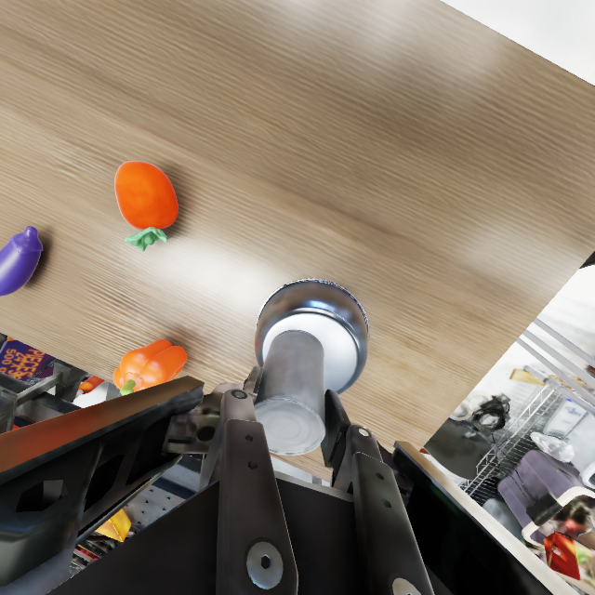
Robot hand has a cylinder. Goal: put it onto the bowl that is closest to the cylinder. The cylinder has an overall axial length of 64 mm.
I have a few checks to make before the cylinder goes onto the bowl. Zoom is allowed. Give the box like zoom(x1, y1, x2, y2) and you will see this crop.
zoom(150, 170, 410, 430)
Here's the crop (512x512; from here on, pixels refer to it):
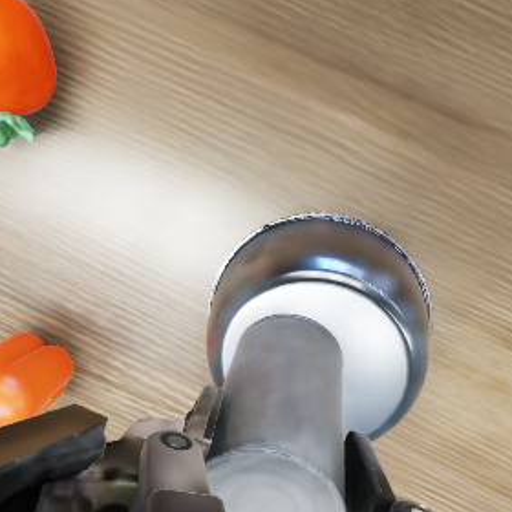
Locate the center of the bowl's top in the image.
(314, 370)
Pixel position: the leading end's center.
(288, 359)
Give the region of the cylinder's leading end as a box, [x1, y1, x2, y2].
[235, 312, 343, 401]
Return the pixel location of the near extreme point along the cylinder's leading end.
(294, 313)
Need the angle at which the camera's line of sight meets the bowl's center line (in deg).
31 deg
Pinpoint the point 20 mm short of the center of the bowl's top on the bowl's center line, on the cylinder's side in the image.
(312, 398)
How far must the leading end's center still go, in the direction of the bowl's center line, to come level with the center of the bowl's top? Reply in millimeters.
11.0 mm
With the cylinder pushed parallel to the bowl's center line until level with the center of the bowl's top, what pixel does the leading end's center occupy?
(291, 345)
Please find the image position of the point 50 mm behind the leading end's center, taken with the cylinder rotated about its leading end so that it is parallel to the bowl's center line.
(272, 447)
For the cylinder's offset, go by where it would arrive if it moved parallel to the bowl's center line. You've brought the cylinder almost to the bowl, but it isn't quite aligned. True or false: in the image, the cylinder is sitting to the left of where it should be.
True
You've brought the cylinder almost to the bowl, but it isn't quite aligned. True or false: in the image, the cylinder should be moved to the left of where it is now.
False
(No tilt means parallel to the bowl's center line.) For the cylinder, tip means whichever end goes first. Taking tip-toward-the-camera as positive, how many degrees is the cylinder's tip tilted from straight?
8 degrees
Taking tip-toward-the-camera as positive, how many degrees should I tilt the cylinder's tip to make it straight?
-8 degrees
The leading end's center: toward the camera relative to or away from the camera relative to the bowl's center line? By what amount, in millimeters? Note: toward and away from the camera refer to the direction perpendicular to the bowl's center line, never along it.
Toward, 10.0 mm
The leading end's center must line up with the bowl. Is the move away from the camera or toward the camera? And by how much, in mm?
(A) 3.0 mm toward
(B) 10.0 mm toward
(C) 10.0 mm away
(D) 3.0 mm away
C
